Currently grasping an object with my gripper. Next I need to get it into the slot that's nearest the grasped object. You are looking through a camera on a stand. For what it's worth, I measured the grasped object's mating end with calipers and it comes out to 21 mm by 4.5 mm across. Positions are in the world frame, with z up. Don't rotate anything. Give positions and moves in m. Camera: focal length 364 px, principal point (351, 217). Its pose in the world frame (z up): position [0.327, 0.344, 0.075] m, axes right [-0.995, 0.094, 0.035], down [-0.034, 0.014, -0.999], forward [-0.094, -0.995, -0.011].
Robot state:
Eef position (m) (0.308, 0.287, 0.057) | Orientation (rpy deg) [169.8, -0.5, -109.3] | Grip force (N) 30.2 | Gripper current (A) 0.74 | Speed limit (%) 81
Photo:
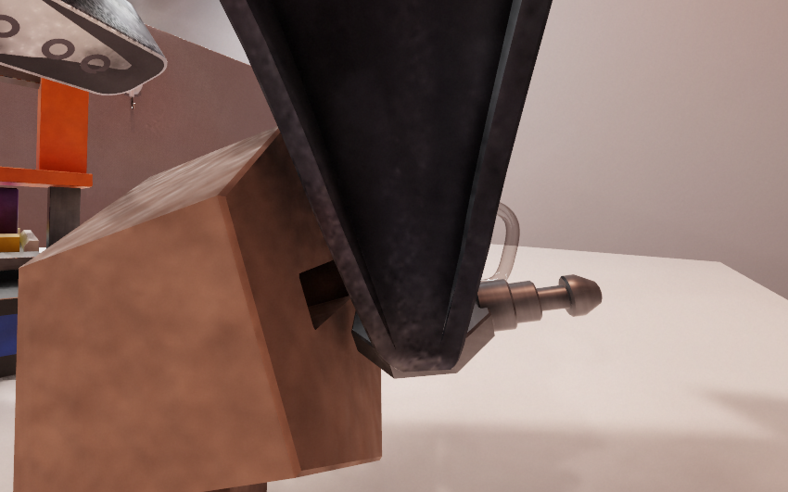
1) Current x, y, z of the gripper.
(0.308, 0.287, 0.057)
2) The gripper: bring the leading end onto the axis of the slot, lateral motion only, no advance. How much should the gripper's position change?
(0.003, 0.000, 0.007)
